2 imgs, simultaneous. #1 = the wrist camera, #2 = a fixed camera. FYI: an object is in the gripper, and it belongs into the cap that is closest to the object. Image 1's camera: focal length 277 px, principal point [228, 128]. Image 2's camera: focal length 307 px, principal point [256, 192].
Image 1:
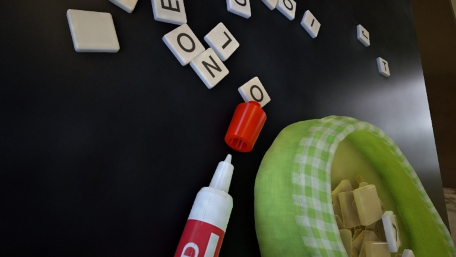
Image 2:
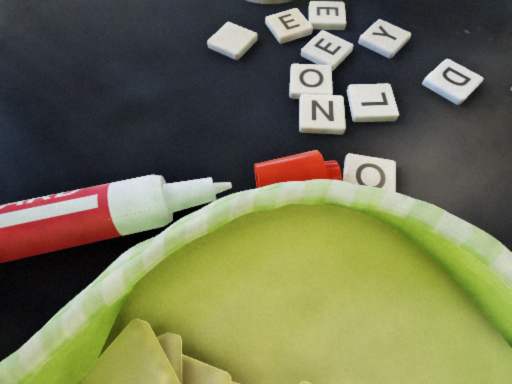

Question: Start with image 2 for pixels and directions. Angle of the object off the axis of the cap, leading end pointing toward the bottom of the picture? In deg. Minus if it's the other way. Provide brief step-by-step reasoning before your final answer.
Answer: Leading end at [231, 184]
50 mm back along its center line: [81, 216]
If it were straight, that would be at [84, 209]
The difference has a component of 6.4 px toward the bottom of the picture
At about 3.02 px/mm, that's 6.4 / 3.02 = 2.1 mm
Its rear end leans asin(2.1 / 50) = 2° that way, so its leading end points toward the top of the picture
Answer: -2
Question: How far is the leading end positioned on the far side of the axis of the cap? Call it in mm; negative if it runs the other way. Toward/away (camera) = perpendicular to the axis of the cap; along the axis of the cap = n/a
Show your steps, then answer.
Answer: Image 2: leading end at [231, 184], cap at [258, 186]
Image 1: leading end at [229, 154], cap at [238, 143]
Let g be the gap along the axis, d the offset away from image 2's camera, and s the offset downward in image 2
s ≈ -2.2 mm
In image 2 it looks 9.1 mm out along the axis: 1.0 g + 0.07 d = 9.1
In image 1 it looks -1.7 mm across the axis (right is positive): -0.85 d + 0.53 s = -1.7
Solving: g = 9.1 mm, d = 0.6 mm
Answer: 0.6
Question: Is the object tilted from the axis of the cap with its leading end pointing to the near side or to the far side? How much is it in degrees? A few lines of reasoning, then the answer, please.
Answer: If it were straight, the object would be seen about 91° from end-on
It's seen about 87° from end-on
Its rear end leans 91 - 87 = 4° to the near side, so its leading end points to the far side
Answer: 4° to the far side
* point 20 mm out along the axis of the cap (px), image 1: [224, 175]
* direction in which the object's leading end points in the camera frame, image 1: [0.29, -0.80, 0.52]
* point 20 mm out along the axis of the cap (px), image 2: [200, 196]
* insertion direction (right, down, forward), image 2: [0.98, -0.17, 0.06]
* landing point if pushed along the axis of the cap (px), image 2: [257, 180]
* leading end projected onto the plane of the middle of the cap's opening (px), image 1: [235, 141]
